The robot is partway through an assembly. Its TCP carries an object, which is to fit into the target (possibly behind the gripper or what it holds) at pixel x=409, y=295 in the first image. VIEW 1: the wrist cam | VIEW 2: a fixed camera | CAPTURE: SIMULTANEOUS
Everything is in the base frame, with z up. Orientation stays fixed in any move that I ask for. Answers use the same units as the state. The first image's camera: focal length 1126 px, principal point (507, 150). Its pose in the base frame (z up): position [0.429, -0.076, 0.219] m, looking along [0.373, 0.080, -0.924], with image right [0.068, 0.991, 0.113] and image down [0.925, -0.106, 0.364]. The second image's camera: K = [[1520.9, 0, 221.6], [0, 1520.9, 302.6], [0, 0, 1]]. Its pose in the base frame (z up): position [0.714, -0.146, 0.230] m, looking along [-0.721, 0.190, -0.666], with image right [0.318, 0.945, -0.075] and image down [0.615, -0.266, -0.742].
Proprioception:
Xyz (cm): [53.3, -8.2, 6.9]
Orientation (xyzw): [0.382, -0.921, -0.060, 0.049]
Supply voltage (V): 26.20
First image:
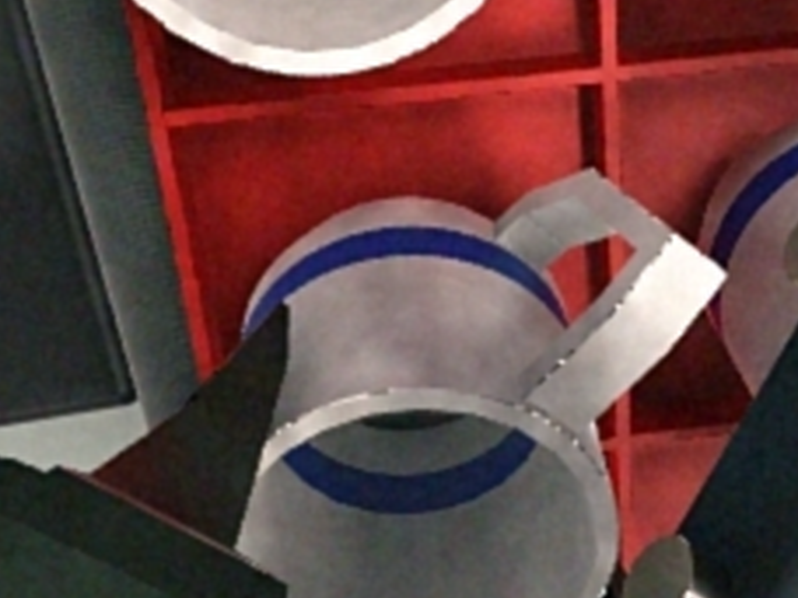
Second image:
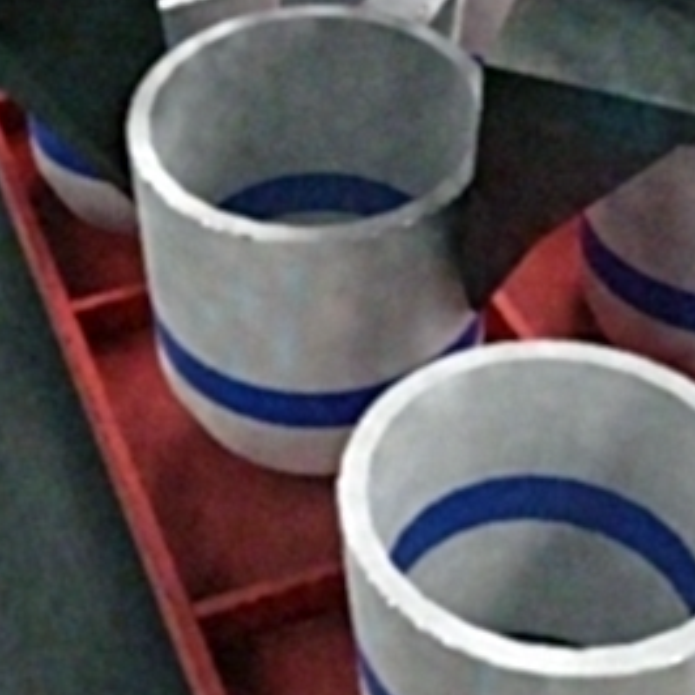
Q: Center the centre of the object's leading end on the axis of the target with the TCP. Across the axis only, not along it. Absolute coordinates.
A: [53.2, -8.1, 6.9]
